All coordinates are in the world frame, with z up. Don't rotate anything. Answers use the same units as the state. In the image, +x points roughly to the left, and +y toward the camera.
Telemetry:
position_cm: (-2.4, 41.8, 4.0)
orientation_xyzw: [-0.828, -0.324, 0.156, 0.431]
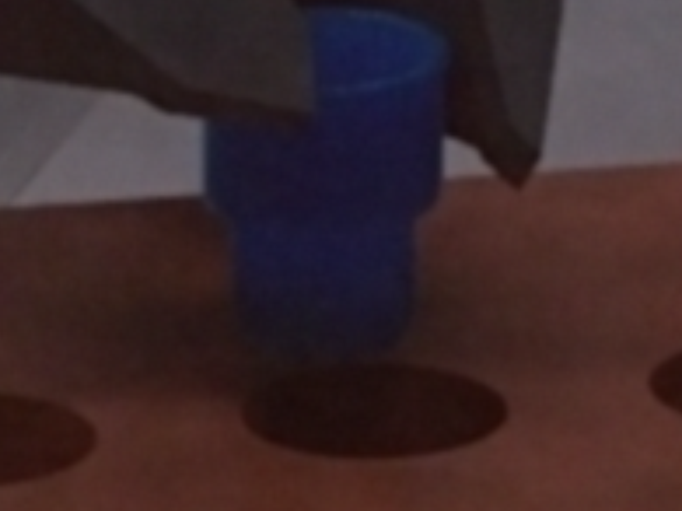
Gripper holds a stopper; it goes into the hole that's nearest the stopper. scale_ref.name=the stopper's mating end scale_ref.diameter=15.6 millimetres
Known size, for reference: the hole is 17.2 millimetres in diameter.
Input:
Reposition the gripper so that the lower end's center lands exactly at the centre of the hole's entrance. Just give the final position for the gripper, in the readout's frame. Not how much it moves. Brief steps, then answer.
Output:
Now at (-2.4, 41.8, 4.0)
Move by (-0.3, 0.8, -0.2)
x: -2.4 - 0.3 = -2.7
y: 41.8 + 0.8 = 42.6
z: 4.0 - 0.2 = 3.8
Answer: (-2.7, 42.6, 3.8)
